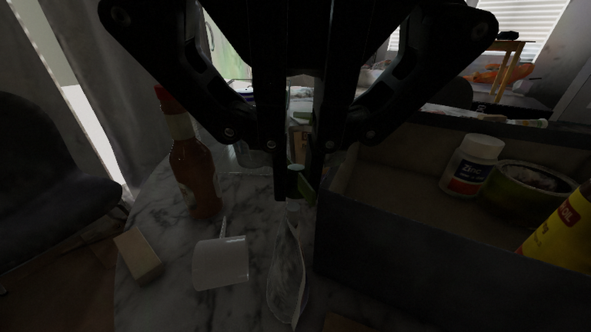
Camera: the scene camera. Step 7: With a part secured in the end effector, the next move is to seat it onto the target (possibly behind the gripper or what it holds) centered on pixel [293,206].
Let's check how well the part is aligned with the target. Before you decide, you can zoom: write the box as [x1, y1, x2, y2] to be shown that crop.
[250, 140, 350, 240]
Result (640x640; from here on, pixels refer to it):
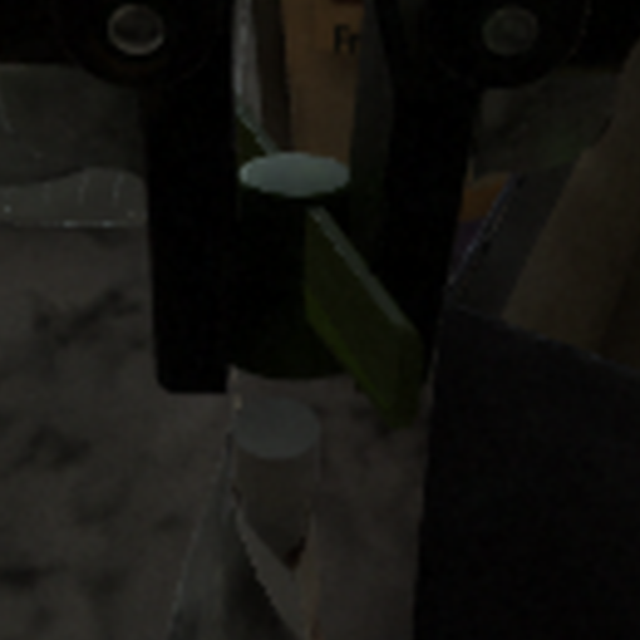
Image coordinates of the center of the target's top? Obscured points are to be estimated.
[275, 426]
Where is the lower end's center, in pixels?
[291, 350]
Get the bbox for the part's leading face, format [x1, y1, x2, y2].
[211, 312, 372, 393]
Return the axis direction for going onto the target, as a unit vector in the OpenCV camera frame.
[-0.02, 0.84, 0.54]
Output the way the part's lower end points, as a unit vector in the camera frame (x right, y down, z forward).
[-0.03, 0.93, 0.38]
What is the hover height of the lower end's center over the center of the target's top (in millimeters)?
10.8 mm
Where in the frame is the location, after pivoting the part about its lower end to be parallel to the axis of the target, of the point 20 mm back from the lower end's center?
[295, 194]
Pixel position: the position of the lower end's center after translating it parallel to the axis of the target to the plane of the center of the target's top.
[290, 425]
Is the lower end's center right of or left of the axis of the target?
Right
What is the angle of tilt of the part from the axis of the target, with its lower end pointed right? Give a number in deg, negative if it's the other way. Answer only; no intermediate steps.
-1
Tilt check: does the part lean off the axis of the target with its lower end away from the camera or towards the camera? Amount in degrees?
Towards, 10°
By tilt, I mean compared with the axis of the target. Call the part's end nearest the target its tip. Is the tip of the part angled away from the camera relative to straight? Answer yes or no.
no
